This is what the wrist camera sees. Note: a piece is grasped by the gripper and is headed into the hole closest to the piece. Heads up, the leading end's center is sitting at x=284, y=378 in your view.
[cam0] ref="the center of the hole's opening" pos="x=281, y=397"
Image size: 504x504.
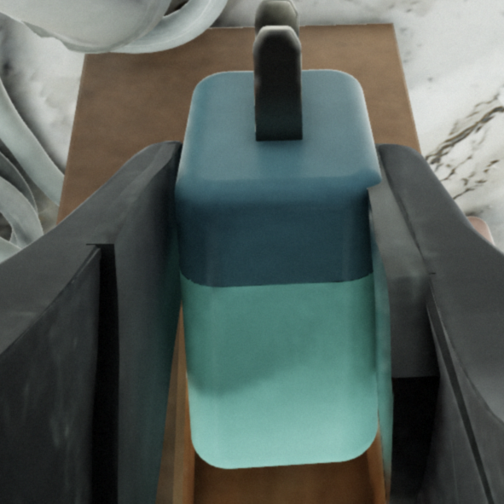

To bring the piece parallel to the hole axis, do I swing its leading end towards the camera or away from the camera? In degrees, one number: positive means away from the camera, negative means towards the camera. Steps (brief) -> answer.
If it were straight, the piece would be seen about 32° from end-on
It's seen about 50° from end-on
Its rear end leans 50 - 32 = 18° away from the camera, so its leading end points towards the camera
Answer: 18
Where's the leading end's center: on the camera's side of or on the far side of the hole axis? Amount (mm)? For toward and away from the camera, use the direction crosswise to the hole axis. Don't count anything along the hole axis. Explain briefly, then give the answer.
Leading end at x=284, y=378, hole at x=281, y=397
Gap along the axis ≈ 12.1 mm
Pushed straight in, it lands at x=284, y=418
Its miss has a component of 20.8 px towards the camera
Scale that way ≈ 5.39 px/mm
Offset = 20.8 / 5.39 = 3.9 mm
Answer: camera's side, 3.9 mm
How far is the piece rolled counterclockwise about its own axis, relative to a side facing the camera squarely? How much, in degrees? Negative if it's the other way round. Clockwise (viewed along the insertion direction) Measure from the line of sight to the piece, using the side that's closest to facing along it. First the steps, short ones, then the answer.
Across its leading end, its midline runs from x=204, y=383 to x=363, y=373
Square to the camera, that would run from x=204, y=383 to x=363, y=373
So it's rolled about 0°
Answer: 0
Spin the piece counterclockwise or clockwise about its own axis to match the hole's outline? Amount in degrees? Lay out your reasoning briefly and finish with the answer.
Across its leading end, its midline runs from x=204, y=383 to x=363, y=373
Matched to the hole, that would run from x=204, y=384 to x=362, y=372
So it's rolled about 2° clockwise
Answer: counterclockwise, 2°
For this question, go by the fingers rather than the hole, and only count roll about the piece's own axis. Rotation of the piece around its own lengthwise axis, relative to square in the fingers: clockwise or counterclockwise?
counterclockwise
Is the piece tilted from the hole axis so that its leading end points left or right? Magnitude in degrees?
right, 1°
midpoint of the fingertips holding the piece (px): x=281, y=138
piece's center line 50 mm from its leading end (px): x=277, y=91
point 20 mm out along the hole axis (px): x=280, y=329
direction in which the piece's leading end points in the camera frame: [-0.02, 0.93, 0.37]
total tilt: 18°
